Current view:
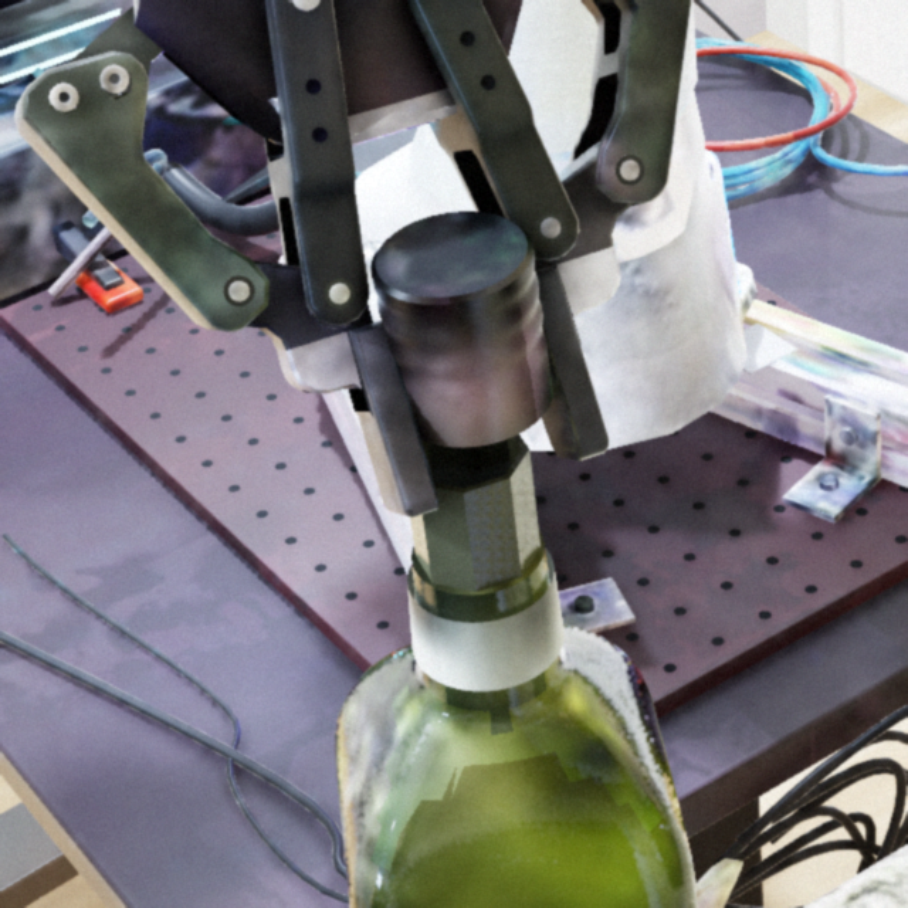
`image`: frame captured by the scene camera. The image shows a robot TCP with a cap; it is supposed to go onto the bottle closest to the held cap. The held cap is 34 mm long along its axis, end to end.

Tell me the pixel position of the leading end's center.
[474, 399]
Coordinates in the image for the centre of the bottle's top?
[464, 453]
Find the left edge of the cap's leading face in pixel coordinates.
[396, 411]
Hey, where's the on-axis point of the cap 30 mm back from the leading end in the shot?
[453, 272]
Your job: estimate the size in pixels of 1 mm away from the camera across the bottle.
3.0
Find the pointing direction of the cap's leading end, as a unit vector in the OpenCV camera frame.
[0.14, 0.78, 0.61]
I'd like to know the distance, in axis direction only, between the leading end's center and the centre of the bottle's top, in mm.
14.0 mm
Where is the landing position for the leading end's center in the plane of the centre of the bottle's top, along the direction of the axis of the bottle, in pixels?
[481, 455]
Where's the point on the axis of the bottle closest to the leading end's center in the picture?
[457, 396]
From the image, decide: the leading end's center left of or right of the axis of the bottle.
right
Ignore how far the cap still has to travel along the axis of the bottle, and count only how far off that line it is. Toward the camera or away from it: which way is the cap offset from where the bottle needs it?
Toward
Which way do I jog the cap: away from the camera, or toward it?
away
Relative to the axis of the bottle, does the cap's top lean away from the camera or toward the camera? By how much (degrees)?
0°
